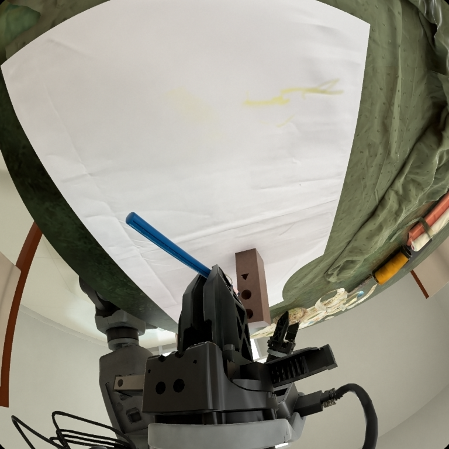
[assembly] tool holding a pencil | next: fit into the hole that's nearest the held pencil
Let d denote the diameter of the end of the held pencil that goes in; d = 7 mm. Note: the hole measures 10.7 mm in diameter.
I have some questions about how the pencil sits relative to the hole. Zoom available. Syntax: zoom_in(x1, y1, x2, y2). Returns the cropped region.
zoom_in(190, 250, 290, 350)
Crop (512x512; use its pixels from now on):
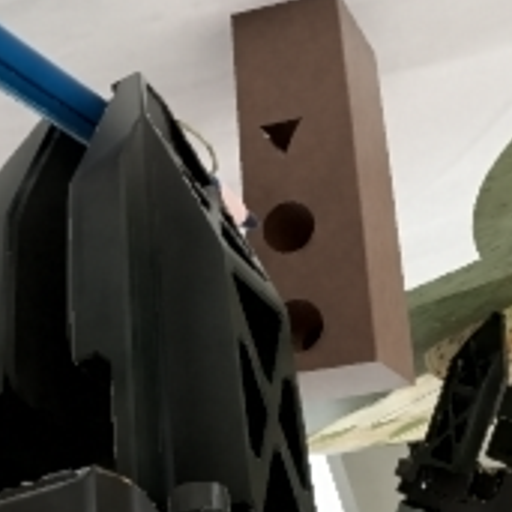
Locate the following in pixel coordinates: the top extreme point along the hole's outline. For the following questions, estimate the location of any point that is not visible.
(287, 201)
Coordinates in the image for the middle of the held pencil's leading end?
(254, 225)
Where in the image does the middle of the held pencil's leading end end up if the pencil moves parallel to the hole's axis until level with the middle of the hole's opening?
(279, 246)
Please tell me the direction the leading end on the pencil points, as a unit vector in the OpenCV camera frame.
[0.46, 0.52, 0.72]
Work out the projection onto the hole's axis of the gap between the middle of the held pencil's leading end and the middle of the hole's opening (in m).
0.014 m
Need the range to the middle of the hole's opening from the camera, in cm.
21.9 cm
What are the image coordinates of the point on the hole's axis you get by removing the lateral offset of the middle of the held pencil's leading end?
(264, 205)
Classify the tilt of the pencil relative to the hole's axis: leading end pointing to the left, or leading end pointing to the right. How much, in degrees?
right, 4°
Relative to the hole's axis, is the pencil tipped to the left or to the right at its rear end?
left
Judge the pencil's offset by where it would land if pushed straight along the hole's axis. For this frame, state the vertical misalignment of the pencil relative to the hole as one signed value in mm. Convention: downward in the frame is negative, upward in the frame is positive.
-4 mm
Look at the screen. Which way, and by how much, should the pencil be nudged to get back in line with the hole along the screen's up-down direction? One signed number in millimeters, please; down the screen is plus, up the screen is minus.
-4 mm
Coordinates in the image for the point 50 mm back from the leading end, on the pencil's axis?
(115, 135)
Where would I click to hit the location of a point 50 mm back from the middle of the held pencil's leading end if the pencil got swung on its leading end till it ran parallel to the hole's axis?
(138, 127)
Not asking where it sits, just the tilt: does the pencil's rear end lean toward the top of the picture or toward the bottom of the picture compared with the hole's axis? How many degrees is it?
down, 1°
